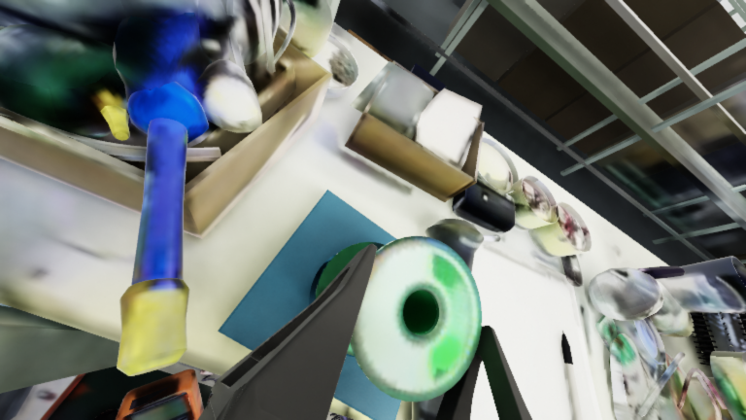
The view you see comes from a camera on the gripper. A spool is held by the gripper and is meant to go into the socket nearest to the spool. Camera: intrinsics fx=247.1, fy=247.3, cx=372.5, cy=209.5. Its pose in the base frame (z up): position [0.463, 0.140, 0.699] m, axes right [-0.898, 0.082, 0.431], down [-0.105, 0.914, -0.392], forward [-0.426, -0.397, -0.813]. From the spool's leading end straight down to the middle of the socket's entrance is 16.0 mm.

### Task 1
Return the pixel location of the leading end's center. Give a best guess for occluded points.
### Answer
(369, 296)
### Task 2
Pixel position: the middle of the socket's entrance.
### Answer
(359, 298)
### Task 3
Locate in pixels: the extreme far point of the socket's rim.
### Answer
(401, 287)
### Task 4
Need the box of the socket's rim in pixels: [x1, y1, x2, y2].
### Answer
[309, 249, 403, 357]
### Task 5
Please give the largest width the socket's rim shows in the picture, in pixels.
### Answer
108 px
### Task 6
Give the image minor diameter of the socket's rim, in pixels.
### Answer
94 px
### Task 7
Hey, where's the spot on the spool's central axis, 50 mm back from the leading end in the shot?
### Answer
(400, 305)
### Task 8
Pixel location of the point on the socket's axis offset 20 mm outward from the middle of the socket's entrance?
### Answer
(370, 295)
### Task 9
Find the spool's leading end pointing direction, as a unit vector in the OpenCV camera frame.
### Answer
[-0.38, 0.20, 0.90]
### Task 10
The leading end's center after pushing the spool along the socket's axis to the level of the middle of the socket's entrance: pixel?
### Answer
(360, 298)
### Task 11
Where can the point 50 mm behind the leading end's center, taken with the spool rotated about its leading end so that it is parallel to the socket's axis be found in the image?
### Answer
(404, 286)
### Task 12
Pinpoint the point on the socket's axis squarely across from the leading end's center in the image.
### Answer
(368, 296)
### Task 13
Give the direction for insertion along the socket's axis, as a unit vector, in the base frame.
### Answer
[0.00, 0.00, -1.00]
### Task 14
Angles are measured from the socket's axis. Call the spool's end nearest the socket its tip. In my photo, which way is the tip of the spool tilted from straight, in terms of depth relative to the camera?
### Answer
Away from the camera
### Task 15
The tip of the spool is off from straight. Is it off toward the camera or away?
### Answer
away
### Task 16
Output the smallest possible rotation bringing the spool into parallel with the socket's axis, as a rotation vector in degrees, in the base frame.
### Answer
[12, -4, 0]
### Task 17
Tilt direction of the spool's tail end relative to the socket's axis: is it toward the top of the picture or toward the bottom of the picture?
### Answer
Down
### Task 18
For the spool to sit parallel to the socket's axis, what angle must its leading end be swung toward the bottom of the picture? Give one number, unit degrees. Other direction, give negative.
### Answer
10.9
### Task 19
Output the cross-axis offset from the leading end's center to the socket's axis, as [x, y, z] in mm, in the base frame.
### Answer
[0.7, 0.2, 0.0]
